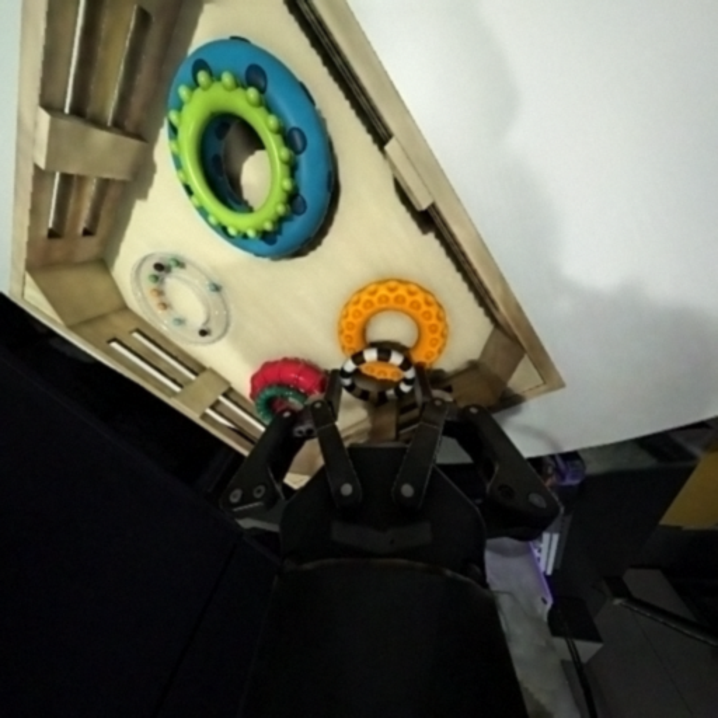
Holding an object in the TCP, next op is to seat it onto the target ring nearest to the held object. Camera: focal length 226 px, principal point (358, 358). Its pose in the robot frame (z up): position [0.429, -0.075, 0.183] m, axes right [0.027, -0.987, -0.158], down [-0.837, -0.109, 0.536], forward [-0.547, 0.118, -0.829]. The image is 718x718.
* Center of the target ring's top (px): (390, 341)
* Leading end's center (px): (377, 373)
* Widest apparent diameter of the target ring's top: 100 px
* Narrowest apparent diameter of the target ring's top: 88 px
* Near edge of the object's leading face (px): (380, 346)
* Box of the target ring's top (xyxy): [342, 292, 441, 380]
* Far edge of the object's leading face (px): (373, 394)
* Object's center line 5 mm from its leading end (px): (377, 377)
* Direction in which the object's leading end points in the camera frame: [0.04, -0.70, 0.72]
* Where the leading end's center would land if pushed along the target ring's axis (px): (377, 367)
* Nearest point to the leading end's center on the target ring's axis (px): (389, 346)

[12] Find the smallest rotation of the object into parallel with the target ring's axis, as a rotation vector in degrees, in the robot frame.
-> [-7, 11, 0]

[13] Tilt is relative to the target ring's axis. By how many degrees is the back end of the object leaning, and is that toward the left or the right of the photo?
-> 7°, toward the right.

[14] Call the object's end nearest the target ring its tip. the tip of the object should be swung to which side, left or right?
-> right

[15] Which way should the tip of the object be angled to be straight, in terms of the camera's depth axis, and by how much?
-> Away from the camera, 11°

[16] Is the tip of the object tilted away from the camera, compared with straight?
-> No

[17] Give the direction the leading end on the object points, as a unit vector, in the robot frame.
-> [0.19, 0.12, -0.97]

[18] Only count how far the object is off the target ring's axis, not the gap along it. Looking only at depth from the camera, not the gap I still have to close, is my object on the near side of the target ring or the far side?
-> It's on the far side.
